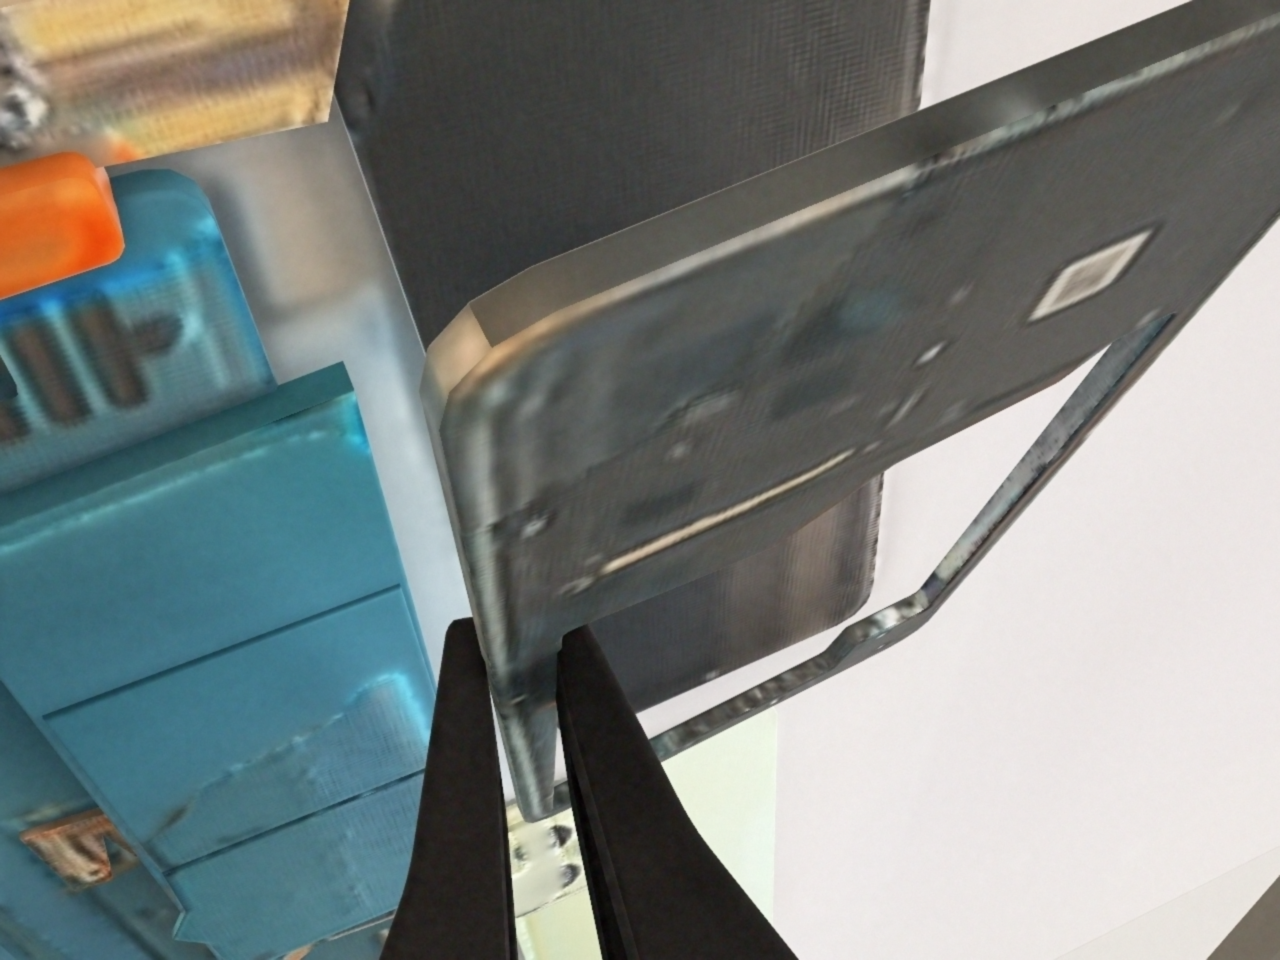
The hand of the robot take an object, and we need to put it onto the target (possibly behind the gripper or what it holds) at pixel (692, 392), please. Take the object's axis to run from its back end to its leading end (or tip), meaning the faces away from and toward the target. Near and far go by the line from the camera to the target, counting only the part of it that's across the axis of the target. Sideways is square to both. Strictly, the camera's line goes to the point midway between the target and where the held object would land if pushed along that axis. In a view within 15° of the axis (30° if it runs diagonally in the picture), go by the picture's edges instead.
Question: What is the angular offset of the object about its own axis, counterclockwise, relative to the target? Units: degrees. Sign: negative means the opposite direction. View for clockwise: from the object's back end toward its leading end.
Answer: -1
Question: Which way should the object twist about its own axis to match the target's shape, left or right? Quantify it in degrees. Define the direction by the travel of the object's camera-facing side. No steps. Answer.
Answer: Left, 1°
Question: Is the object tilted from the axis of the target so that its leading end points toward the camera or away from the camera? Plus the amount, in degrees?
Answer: Toward, 18°
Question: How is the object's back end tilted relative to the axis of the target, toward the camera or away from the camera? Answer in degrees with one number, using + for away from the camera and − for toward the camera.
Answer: 18
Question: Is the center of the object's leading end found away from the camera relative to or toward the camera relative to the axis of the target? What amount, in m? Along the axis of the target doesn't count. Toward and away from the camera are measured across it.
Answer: Toward, 0.003 m
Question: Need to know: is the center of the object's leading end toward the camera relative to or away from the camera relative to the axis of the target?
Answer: Toward
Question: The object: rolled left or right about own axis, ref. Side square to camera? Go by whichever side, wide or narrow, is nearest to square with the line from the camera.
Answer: Right
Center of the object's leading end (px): (798, 547)
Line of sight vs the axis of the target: 49°
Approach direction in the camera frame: [-0.40, -0.67, 0.62]
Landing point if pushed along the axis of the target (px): (686, 380)
